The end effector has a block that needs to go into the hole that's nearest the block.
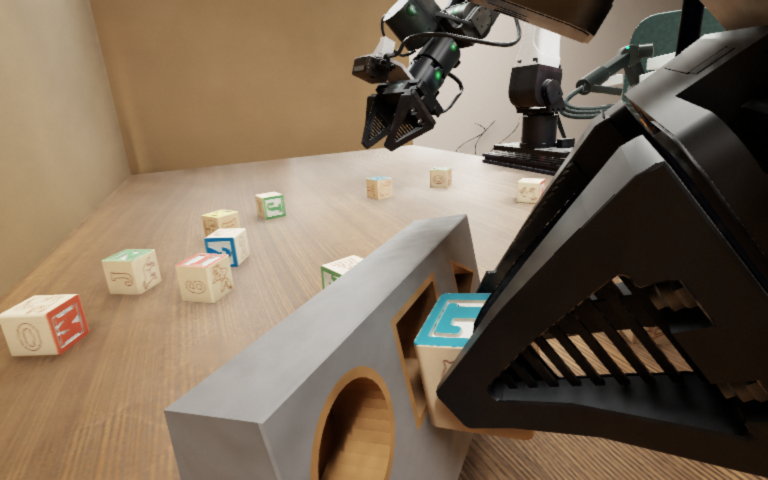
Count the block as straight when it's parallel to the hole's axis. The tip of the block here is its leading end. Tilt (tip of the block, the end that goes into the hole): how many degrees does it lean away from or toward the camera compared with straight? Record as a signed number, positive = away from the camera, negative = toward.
-2°

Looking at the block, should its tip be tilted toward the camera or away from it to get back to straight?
away

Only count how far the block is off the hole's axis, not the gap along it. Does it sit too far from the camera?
Yes.

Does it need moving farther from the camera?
No.

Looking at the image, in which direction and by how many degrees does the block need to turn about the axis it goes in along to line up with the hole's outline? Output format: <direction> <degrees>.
clockwise 5

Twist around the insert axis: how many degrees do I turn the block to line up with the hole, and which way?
5°, clockwise

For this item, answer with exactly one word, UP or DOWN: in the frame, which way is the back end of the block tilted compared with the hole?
DOWN

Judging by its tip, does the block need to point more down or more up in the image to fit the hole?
down

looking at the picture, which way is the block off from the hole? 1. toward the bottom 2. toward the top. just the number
1

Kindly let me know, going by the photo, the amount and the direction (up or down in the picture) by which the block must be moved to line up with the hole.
Up, 3 mm

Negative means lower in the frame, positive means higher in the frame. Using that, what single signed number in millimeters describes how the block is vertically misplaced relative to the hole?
-3 mm
